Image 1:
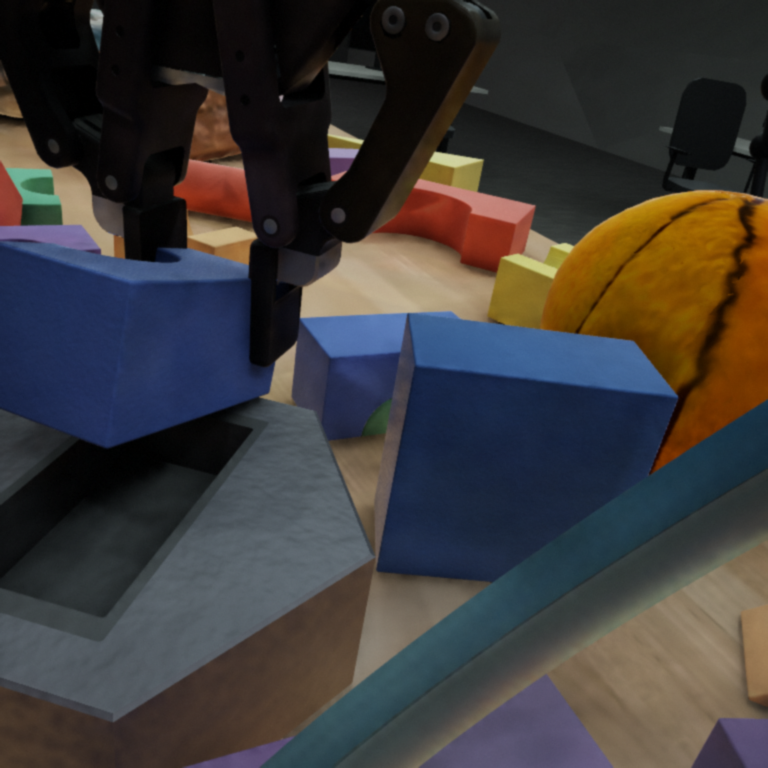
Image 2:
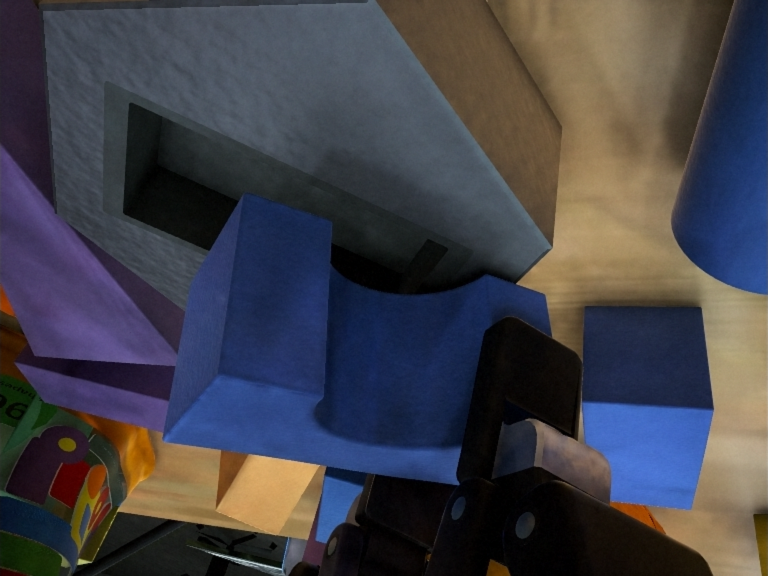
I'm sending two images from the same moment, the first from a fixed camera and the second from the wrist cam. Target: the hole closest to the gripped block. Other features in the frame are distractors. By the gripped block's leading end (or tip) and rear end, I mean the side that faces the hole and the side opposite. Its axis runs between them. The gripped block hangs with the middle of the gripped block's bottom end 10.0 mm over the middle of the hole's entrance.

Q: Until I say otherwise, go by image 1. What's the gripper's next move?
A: Swing the gripped block's rear end 9.0° left and 11.9° towards the camera, pivoting on its leading end. Turn it 9.0° counterclockwise, as seen from its rear end. Shift the gripped block 6.7 mm left and 25.6 mm towards the camera. Then slide it straight in.
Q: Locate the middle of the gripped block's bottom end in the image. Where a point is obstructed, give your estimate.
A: (145, 396)
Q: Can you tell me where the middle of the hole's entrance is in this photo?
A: (119, 485)
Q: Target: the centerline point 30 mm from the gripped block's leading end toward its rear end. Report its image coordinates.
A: (161, 289)
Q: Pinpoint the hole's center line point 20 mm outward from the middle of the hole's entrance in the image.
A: (117, 416)
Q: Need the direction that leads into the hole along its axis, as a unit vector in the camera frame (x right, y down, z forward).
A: [-0.15, 0.87, 0.47]
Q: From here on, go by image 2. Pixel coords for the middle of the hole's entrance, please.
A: (276, 230)
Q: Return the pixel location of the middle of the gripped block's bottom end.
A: (371, 287)
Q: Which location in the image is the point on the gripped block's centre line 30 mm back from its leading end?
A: (370, 410)
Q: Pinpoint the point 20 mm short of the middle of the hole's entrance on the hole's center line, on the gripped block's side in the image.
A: (247, 293)
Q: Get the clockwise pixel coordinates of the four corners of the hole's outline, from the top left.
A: (129, 101), (450, 248), (387, 327), (122, 214)
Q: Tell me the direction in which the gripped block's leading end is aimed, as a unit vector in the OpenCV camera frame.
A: [0.00, -0.85, 0.52]
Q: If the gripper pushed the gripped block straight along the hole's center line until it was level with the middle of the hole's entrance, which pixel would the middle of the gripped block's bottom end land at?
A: (381, 255)
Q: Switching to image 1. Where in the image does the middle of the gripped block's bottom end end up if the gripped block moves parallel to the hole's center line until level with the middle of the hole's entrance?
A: (145, 428)
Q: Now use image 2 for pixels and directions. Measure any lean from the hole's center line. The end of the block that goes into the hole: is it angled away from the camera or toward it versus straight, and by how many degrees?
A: Toward the camera, 2.8°
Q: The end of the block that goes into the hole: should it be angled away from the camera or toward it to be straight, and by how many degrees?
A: Away from the camera, 2.8°
